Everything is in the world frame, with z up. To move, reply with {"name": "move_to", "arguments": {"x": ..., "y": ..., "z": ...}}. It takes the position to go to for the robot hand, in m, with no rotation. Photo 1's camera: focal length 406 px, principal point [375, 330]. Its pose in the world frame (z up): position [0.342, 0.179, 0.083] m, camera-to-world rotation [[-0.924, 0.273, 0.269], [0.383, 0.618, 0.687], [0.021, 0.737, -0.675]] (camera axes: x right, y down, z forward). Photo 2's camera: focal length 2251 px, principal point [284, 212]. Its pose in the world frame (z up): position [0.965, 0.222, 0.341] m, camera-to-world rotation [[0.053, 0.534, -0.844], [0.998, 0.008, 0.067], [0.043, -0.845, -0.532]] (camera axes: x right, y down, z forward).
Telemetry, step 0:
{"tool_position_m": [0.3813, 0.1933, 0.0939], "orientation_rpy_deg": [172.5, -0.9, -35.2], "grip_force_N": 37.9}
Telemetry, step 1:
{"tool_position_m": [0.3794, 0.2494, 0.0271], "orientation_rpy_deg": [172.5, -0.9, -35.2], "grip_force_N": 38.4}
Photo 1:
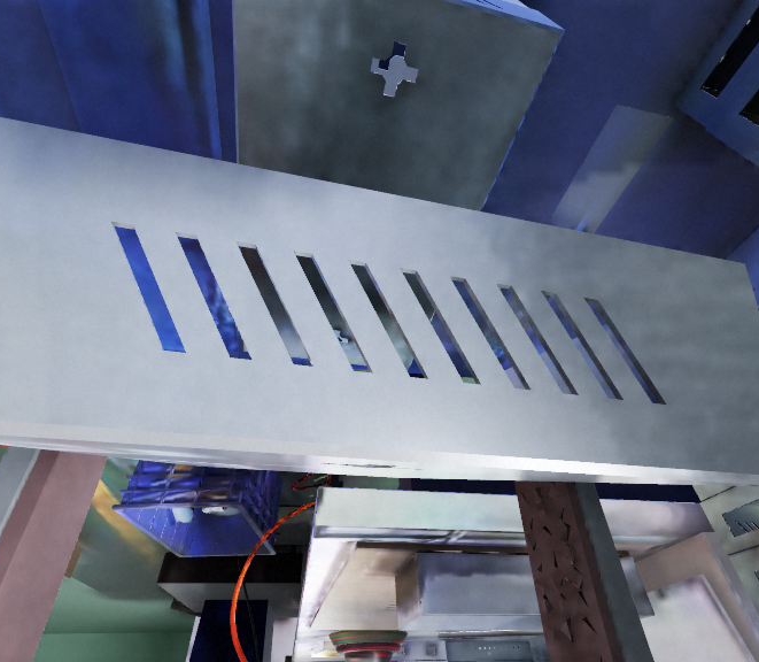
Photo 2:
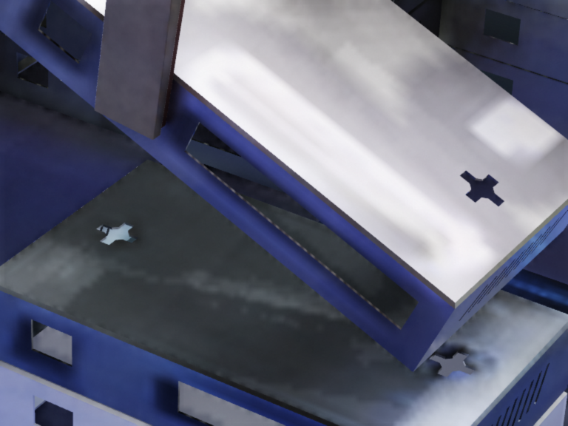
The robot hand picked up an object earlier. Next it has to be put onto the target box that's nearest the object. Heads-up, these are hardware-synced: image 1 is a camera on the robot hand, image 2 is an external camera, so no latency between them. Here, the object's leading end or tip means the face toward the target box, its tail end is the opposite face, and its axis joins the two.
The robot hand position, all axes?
[0.3794, 0.2494, 0.0271]

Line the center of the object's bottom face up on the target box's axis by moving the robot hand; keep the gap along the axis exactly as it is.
{"name": "move_to", "arguments": {"x": 0.3735, "y": 0.2524, "z": 0.0271}}

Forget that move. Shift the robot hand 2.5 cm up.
{"name": "move_to", "arguments": {"x": 0.3794, "y": 0.2494, "z": 0.0521}}
